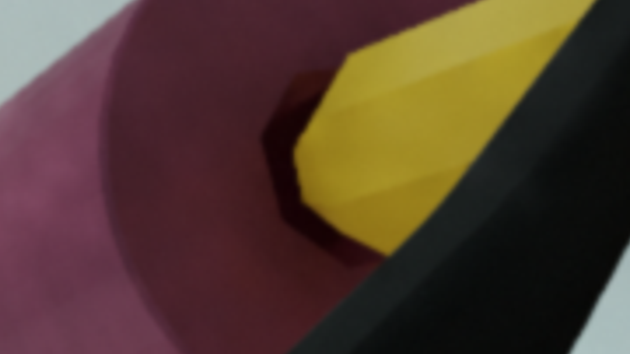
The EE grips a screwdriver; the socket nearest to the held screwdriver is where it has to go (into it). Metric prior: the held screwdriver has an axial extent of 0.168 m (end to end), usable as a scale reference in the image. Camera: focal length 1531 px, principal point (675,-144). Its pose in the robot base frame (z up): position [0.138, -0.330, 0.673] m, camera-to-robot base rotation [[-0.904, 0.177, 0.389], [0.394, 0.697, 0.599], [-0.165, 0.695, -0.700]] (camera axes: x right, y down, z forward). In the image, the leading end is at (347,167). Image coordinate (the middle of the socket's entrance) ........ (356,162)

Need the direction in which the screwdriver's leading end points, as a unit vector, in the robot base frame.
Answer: [0.95, 0.30, -0.08]
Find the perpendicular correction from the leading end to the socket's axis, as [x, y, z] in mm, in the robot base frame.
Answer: [-0.4, 1.0, -1.5]
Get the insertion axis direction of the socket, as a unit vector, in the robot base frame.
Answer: [0.92, 0.39, 0.00]
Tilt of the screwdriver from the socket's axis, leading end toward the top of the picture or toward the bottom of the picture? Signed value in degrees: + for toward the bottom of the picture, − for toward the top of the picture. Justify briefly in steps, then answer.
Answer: Leading end at (347,167)
20 mm back along its center line: (486,119)
If it were straight, that would be at (476,94)
The difference has a component of 27.1 px toward the bottom of the picture
At about 11.72 px/mm, that's 27.1 / 11.72 = 2.3 mm
Its rear end leans asin(2.3 / 20) = 7° that way, so its leading end points toward the top of the picture
=> -7
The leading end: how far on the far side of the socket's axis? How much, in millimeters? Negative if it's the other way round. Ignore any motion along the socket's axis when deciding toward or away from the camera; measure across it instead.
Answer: -1.9
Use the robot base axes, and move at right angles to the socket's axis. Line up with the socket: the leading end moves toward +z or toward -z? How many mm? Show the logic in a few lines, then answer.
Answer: Move toward the bottom of the picture ≈ 0.0 mm, along [-0.32, 0.76, 0.57]
Move further from the camera ≈ 1.9 mm, along [-0.22, 0.53, -0.82]
z: 0.0 × 0.57 + 1.9 × -0.82 = -1.6 mm
=> 1.6 mm -z
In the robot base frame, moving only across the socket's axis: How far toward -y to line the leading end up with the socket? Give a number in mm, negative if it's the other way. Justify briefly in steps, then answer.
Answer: Move toward the bottom of the picture ≈ 0.0 mm, along [-0.32, 0.76, 0.57]
Move further from the camera ≈ 1.9 mm, along [-0.22, 0.53, -0.82]
y: 0.0 × 0.76 + 1.9 × 0.53 = 1.0 mm
=> -1.0
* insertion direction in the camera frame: [-0.68, 0.43, 0.59]
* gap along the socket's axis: 1.0 mm
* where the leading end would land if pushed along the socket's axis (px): (341,170)
